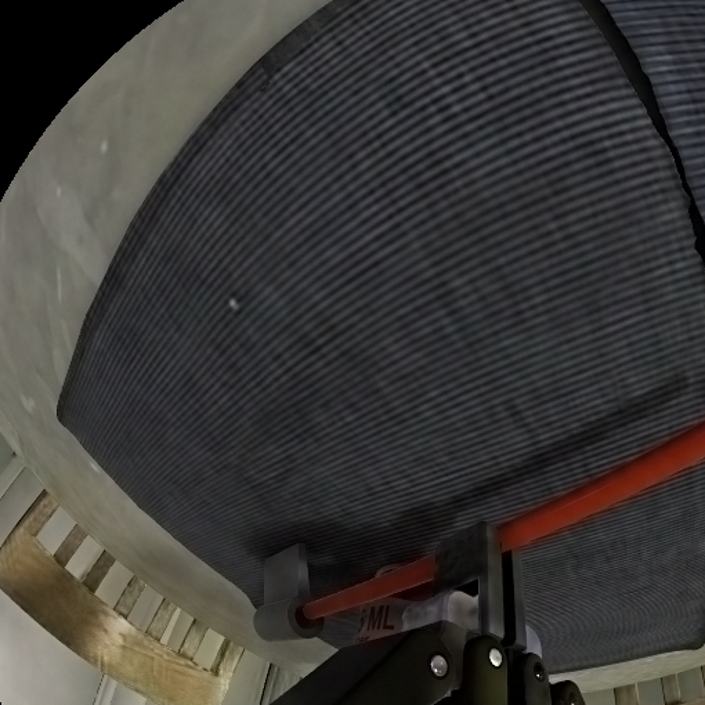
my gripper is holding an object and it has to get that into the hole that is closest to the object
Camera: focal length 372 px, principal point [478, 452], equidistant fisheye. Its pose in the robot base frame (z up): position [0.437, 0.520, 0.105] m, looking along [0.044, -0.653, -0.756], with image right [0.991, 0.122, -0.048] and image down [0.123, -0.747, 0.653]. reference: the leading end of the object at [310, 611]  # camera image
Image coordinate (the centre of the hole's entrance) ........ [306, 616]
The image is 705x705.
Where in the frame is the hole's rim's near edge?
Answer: [295, 619]

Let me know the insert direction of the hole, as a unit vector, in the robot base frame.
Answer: [-0.74, -0.67, 0.00]

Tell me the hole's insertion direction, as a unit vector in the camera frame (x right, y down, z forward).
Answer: [-0.82, 0.41, 0.40]

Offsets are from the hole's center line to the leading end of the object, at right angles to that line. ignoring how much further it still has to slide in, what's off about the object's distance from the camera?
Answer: it's too far

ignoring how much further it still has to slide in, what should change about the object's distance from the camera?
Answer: make it closer

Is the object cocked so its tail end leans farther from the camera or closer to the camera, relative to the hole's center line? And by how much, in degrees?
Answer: Closer, 3°

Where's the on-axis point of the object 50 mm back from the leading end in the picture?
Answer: [365, 592]

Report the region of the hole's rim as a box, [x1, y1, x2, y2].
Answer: [294, 603, 317, 630]

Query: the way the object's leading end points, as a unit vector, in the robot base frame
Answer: [-0.70, -0.72, 0.01]

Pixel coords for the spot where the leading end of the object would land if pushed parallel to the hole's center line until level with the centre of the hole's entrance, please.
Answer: [307, 612]

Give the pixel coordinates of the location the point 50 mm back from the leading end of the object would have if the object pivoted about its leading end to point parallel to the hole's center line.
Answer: [371, 596]

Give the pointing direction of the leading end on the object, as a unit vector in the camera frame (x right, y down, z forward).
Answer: [-0.78, 0.46, 0.43]
